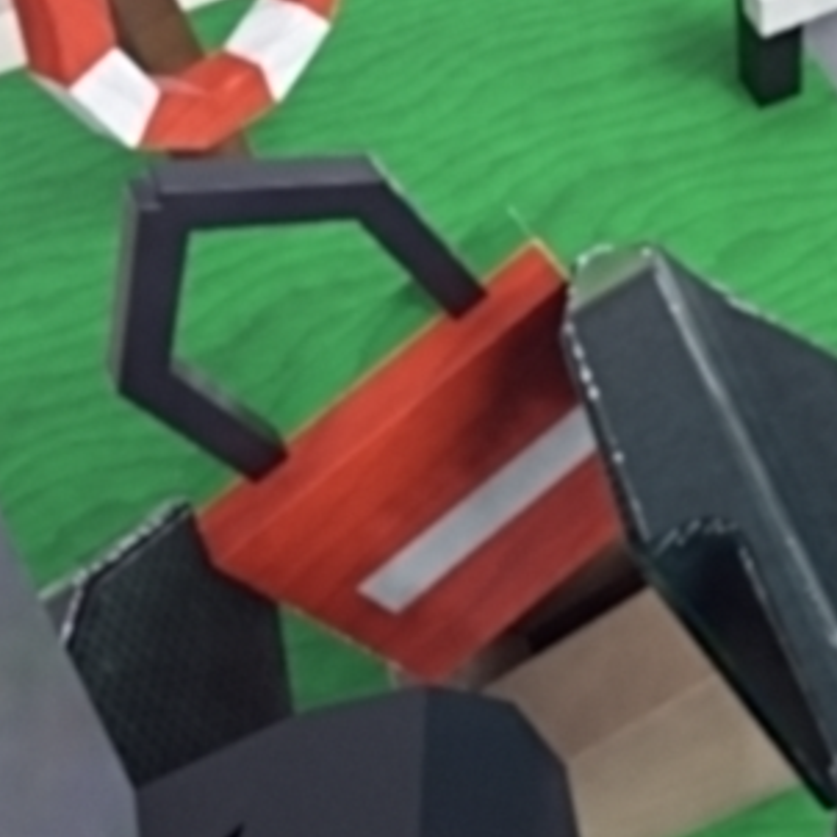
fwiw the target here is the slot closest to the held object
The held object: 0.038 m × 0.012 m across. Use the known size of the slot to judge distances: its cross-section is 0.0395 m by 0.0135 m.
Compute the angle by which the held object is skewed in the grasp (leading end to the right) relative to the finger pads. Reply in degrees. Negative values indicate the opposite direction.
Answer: 0
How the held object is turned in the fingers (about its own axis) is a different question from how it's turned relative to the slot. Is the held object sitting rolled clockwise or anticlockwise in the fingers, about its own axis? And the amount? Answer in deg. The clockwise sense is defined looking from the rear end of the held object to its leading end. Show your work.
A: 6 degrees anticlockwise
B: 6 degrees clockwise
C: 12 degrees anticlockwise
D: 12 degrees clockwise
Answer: Across its leading end, its midline runs from (409, 643) to (679, 420)
Square in the fingers, that would run from (398, 611) to (697, 448)
So it's rolled about 12° anticlockwise
Answer: C
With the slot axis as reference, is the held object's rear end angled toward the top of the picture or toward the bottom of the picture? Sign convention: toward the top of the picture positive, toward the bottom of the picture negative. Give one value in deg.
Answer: +5
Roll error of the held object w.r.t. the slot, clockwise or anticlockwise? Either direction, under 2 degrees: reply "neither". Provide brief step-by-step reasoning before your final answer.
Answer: Across its leading end, its midline runs from (409, 643) to (679, 420)
Matched to the slot, that would run from (399, 614) to (695, 445)
So it's rolled about 11° anticlockwise
Answer: Anticlockwise
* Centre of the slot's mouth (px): (589, 560)
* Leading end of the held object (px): (545, 531)
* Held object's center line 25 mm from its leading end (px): (436, 436)
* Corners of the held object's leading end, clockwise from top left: (388, 600), (650, 385), (710, 457), (432, 688)
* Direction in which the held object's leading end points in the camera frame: [0.40, 0.55, 0.73]
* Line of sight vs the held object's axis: 33 degrees
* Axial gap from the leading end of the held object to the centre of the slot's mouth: 12.6 mm
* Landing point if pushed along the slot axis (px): (595, 561)
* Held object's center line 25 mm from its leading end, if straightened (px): (422, 456)
